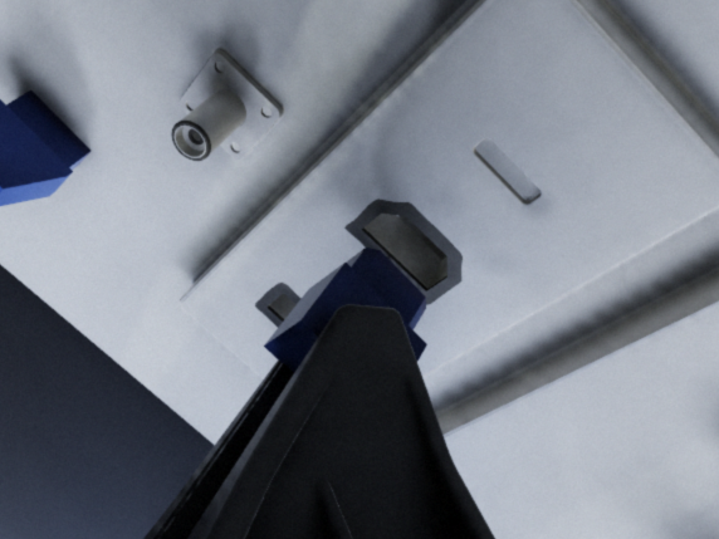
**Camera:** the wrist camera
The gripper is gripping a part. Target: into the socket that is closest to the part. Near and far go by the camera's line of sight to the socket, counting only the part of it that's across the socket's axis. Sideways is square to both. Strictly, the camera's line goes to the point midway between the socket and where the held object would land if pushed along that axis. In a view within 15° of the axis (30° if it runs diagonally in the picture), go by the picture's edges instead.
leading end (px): x=390, y=282
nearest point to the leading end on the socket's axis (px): x=393, y=277
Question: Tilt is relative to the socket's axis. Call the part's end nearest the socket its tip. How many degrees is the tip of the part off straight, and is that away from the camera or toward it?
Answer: 4°, toward the camera
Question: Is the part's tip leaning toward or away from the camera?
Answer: It's leaning toward the camera.
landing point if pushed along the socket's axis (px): x=405, y=254
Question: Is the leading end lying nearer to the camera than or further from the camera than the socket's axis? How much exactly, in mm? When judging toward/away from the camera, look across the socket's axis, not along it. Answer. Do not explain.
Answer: further, 1.5 mm
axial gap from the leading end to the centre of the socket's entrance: 9.6 mm
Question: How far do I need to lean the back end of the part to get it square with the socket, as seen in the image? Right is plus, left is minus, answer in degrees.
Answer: 4°
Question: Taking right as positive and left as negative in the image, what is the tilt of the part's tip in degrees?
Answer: 4°
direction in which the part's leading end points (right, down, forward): [0.43, -0.59, 0.68]
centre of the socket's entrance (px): x=409, y=249
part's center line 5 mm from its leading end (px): x=379, y=298
